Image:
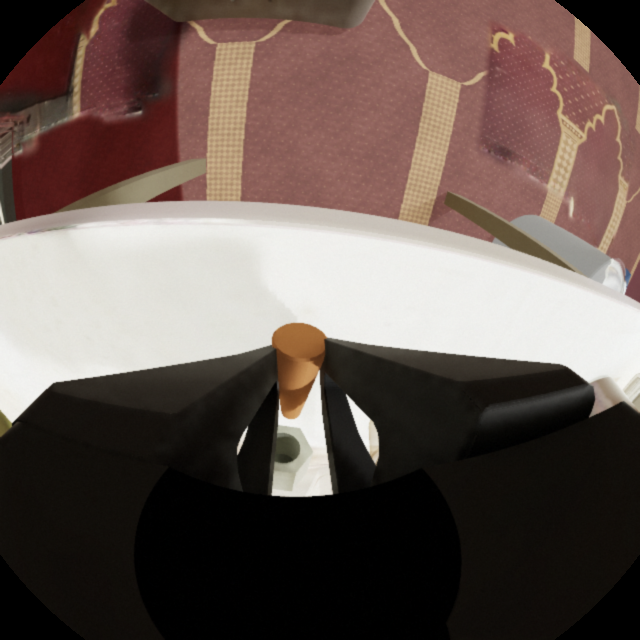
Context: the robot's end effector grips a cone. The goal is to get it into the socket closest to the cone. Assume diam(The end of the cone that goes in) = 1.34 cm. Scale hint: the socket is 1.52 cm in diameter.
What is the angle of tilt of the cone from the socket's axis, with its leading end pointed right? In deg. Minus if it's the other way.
0
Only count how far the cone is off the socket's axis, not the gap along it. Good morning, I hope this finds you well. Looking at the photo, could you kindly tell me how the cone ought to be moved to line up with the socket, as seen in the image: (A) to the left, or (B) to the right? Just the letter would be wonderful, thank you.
A
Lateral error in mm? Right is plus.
2 mm
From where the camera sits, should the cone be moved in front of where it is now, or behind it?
in front
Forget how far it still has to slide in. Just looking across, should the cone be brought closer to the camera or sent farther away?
closer
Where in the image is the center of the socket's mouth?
(282, 447)
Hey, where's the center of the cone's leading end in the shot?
(290, 412)
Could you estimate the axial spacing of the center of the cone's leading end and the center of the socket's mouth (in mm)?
18
